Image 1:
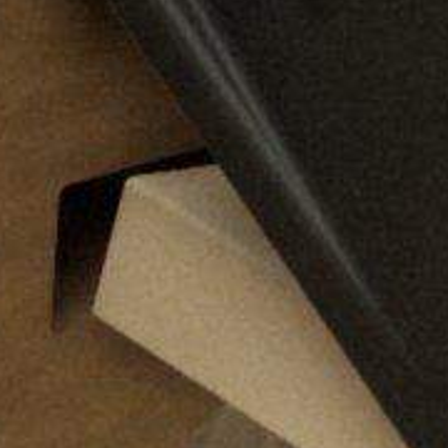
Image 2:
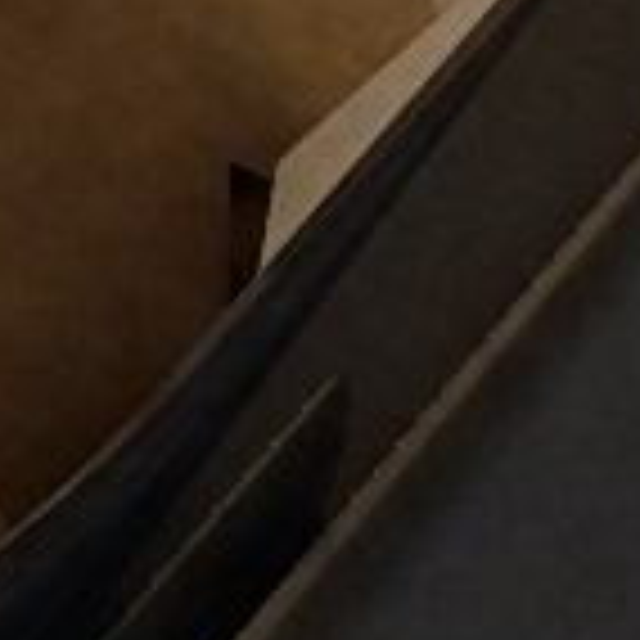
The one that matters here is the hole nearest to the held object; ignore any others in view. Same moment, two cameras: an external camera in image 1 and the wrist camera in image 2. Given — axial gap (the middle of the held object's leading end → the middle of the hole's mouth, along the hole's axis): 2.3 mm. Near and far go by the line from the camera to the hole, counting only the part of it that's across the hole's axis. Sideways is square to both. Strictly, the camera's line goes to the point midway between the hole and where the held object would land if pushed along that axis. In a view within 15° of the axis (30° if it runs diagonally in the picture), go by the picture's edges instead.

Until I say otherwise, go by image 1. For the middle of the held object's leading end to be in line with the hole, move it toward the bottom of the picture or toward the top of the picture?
down
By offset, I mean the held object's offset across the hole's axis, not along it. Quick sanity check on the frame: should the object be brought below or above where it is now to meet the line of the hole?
Below
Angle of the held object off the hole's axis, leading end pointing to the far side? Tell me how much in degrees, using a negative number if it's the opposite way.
0
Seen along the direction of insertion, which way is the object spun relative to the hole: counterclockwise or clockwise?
It's spun clockwise.
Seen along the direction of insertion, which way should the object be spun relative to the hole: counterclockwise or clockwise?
It should be spun counterclockwise.
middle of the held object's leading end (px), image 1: (176, 232)
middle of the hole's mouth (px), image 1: (139, 236)
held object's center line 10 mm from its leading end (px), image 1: (292, 306)
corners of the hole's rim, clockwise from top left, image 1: (59, 187), (221, 142), (201, 274), (50, 336)
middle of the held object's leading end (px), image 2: (351, 295)
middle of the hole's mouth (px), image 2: (330, 305)
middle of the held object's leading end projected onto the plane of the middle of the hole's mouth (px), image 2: (319, 323)
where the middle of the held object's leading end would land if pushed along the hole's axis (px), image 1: (149, 216)
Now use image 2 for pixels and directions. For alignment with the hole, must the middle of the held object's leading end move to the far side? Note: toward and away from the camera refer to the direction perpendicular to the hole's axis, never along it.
yes
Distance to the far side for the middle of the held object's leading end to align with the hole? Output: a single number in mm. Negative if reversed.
+1.5
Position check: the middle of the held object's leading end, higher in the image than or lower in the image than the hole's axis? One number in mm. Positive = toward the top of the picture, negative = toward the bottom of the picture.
-0.3
